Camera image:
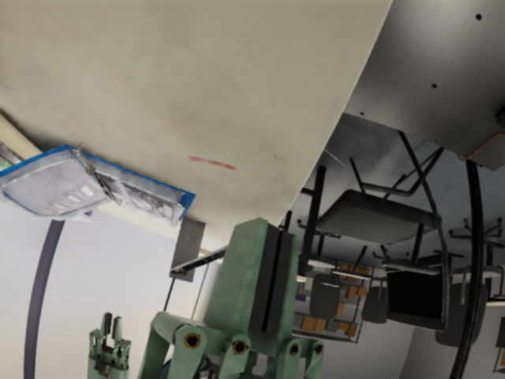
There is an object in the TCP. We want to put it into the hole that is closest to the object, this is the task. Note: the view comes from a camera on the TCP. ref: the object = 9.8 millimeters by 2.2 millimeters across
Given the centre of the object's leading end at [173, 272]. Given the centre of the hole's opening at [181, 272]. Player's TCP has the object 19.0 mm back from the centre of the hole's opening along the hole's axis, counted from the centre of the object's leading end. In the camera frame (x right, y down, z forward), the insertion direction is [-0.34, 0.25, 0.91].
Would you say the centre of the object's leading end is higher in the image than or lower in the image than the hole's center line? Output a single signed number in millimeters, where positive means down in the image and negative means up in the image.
-1.7

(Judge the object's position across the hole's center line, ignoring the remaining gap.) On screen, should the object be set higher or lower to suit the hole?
lower

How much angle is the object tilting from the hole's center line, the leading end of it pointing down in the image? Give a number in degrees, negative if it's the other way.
14.4

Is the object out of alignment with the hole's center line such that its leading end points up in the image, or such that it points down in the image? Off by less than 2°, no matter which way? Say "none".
Down

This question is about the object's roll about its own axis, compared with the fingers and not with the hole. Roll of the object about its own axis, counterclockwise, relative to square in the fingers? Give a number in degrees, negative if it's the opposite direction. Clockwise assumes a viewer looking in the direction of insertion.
5.7

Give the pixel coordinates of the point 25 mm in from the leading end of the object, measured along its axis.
[184, 267]

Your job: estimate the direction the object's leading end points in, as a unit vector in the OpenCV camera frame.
[-0.65, 0.43, 0.63]

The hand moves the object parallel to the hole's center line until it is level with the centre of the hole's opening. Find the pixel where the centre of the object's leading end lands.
[172, 270]
